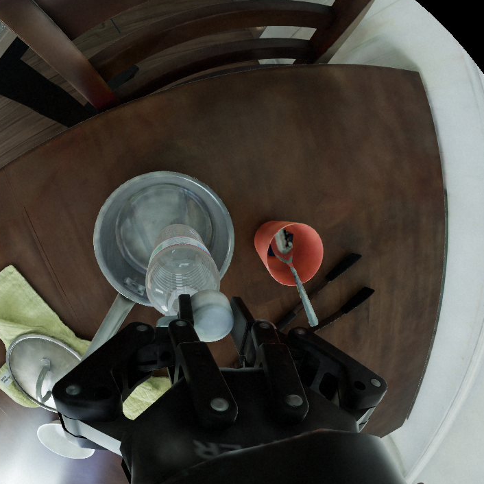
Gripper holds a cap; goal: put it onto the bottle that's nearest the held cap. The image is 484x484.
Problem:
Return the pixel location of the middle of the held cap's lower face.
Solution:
[207, 309]

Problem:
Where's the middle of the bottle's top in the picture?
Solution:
[185, 309]

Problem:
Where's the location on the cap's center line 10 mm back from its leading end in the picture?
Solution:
[209, 317]

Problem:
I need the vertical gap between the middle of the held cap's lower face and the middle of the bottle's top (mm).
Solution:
9

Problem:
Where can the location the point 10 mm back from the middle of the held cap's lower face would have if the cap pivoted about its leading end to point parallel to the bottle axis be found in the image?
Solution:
[209, 316]

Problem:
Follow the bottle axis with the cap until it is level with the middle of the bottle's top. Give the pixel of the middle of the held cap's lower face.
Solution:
[205, 302]

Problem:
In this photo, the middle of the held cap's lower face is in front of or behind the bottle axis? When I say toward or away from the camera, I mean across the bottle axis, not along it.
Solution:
In front

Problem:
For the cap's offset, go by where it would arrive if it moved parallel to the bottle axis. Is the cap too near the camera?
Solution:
Yes

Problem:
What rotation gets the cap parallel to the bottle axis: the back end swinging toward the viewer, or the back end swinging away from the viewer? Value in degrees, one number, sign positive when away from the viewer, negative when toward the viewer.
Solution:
-7

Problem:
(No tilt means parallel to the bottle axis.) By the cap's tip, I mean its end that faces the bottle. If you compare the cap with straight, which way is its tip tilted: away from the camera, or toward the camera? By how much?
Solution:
Toward the camera, 7 degrees
